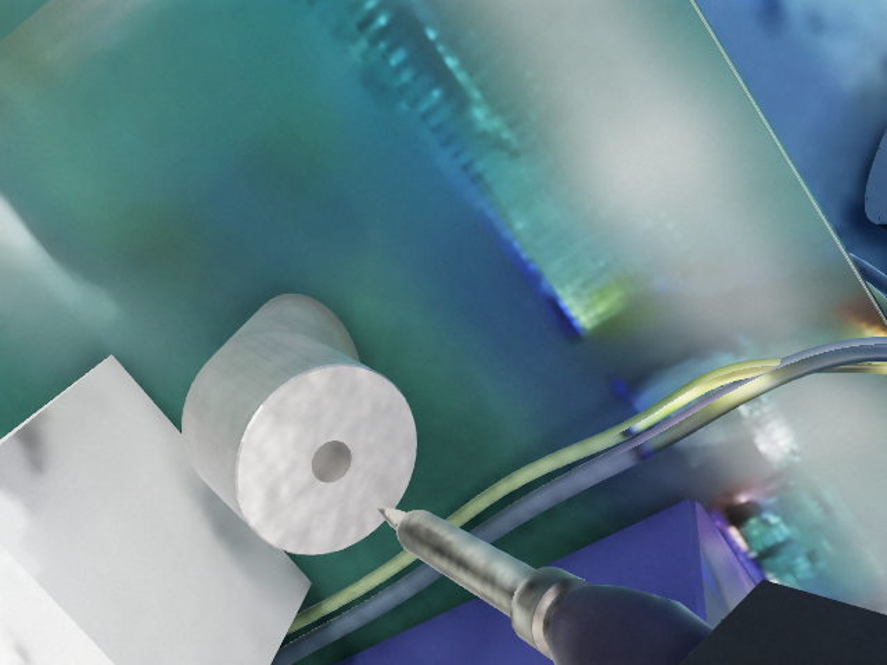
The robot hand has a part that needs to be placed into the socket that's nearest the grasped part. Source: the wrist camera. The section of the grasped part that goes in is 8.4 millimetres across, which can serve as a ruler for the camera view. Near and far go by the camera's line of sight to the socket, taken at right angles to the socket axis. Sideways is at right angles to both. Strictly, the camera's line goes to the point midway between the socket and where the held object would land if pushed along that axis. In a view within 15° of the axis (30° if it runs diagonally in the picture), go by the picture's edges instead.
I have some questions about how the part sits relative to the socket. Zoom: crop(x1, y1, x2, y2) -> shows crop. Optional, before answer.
crop(260, 390, 510, 640)
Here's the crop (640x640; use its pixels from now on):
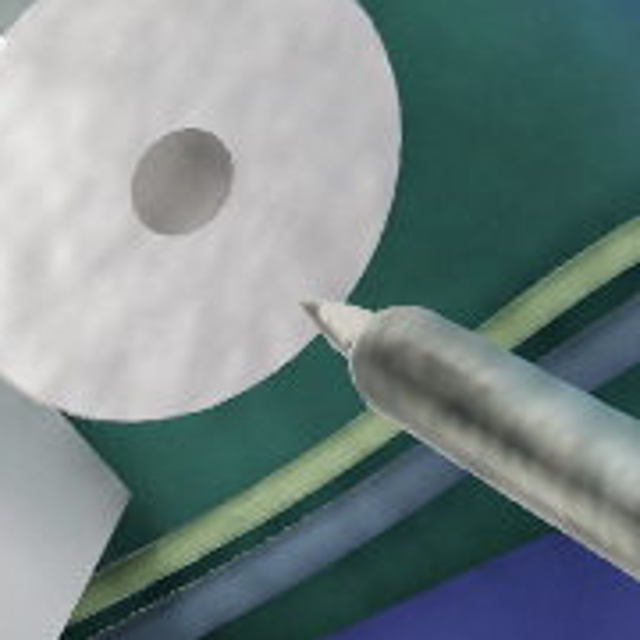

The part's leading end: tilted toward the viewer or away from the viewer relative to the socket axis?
away

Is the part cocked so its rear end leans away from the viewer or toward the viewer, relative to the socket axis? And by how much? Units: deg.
toward, 7°

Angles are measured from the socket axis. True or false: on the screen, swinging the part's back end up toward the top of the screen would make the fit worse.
True

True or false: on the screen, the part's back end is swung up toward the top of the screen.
True

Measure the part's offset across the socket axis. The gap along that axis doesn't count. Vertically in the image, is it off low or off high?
Low
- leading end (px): (305, 303)
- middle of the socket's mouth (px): (182, 182)
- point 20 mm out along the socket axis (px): (289, 260)
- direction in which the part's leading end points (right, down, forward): [-0.49, -0.10, 0.87]
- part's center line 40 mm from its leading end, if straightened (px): (587, 516)
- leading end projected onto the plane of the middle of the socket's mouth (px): (166, 198)
